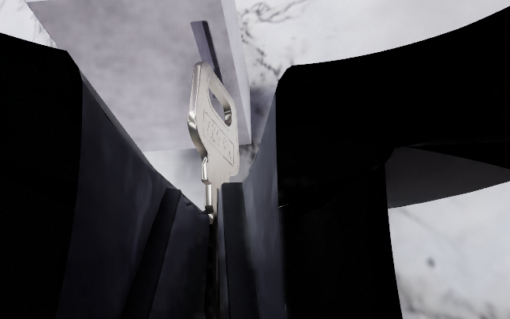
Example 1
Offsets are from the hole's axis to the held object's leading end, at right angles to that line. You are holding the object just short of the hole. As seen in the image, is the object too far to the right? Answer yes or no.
Yes

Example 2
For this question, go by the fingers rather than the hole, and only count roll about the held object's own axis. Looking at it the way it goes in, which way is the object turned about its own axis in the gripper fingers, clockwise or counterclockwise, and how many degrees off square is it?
20° counterclockwise

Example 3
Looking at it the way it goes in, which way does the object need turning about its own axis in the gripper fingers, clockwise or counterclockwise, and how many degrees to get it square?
20° clockwise

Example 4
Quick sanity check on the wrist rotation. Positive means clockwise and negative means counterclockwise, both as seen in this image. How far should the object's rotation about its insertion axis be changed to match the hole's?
11°

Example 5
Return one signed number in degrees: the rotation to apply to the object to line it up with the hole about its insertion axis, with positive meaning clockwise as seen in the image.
11

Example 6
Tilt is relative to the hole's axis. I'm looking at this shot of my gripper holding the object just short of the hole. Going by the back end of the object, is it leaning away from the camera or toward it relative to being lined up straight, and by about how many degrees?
Away from the camera, 6°

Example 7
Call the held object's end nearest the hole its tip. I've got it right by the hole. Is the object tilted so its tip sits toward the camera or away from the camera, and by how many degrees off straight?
Tip toward the camera, 6°

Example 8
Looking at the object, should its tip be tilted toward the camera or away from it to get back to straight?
away

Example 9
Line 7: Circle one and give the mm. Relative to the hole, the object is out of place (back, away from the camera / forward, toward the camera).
Back, away from the camera, 3 mm

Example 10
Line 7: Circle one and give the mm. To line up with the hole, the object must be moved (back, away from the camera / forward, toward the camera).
Forward, toward the camera, 3 mm
